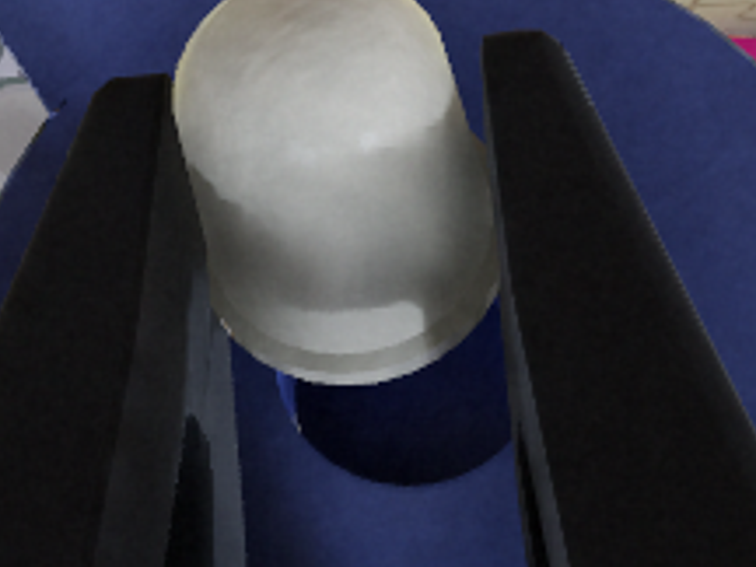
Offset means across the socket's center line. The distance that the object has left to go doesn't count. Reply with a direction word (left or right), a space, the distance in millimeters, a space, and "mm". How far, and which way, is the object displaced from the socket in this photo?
left 1.6 mm
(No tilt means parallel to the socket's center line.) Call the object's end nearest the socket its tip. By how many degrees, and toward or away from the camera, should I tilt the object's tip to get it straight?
7 degrees, away from the camera.
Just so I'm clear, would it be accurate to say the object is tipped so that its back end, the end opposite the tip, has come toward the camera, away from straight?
No
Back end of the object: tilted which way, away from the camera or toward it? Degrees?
Away from the camera, 7°
